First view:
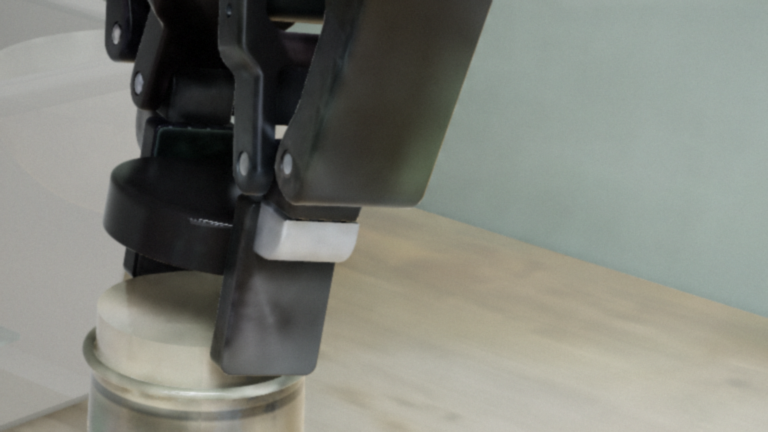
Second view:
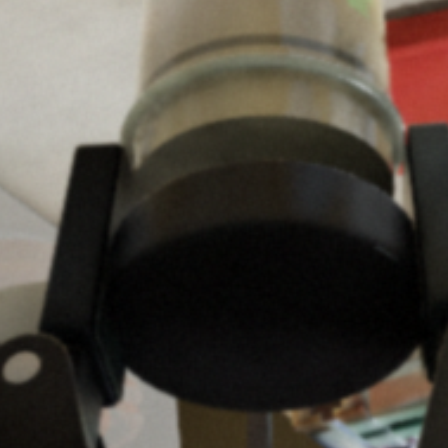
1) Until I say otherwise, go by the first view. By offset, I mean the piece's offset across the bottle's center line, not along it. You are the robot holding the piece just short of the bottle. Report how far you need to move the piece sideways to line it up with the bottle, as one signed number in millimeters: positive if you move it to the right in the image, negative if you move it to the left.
-3 mm
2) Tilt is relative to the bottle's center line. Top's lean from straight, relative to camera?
3° away from the camera.
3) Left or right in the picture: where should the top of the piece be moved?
Left
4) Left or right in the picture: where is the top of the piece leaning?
Right
